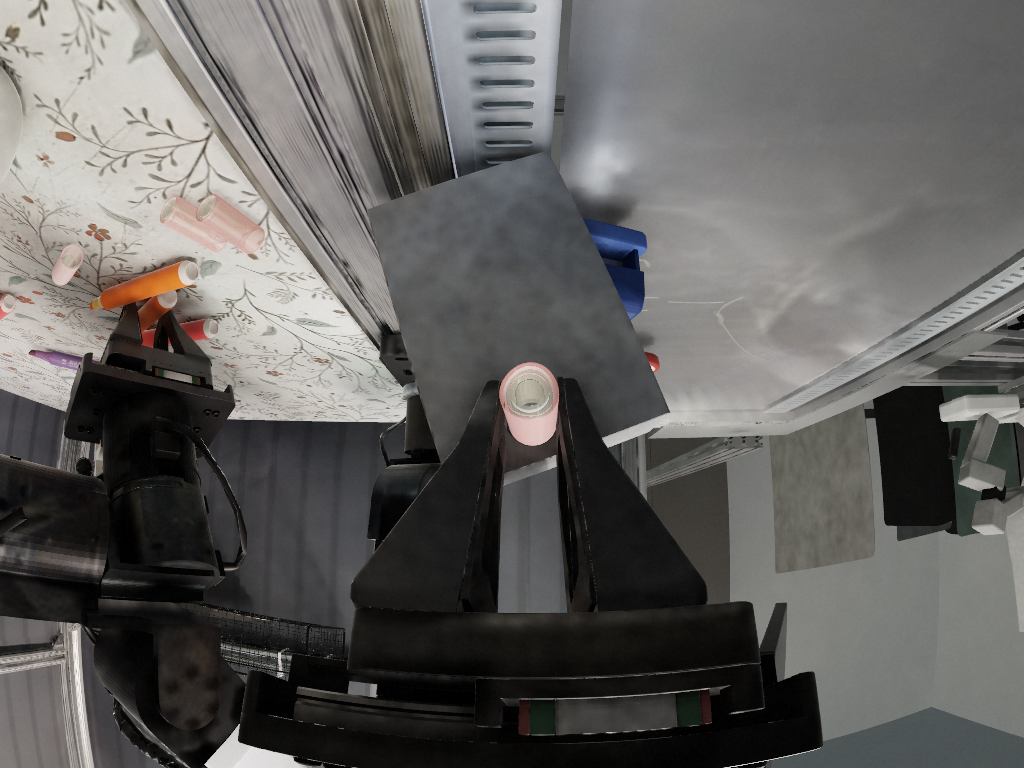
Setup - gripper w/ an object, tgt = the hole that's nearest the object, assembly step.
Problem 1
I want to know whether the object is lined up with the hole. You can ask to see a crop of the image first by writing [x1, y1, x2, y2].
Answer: [430, 350, 560, 480]
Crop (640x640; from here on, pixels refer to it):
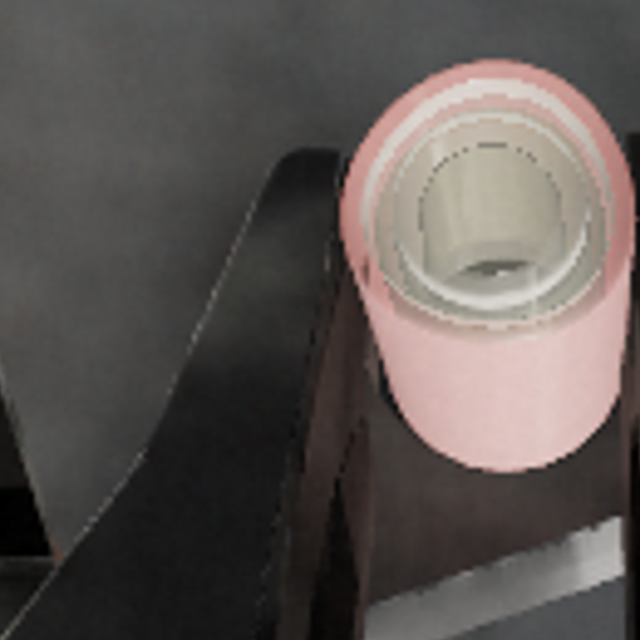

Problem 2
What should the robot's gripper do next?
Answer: Move the object 2.5 mm toward the top of the picture. Then push it straight in.

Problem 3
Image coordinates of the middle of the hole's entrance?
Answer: [503, 319]

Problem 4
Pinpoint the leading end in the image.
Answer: [505, 353]

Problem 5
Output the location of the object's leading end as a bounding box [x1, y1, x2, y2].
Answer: [386, 238, 625, 471]

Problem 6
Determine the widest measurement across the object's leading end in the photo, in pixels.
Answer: 239 px

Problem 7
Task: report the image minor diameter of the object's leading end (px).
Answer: 231 px

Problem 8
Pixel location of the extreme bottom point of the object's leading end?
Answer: [506, 471]

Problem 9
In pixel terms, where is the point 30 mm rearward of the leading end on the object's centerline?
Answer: [492, 228]

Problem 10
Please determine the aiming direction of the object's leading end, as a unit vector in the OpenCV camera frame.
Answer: [0.06, 0.28, 0.96]

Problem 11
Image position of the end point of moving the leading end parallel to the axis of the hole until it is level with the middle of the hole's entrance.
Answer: [506, 358]
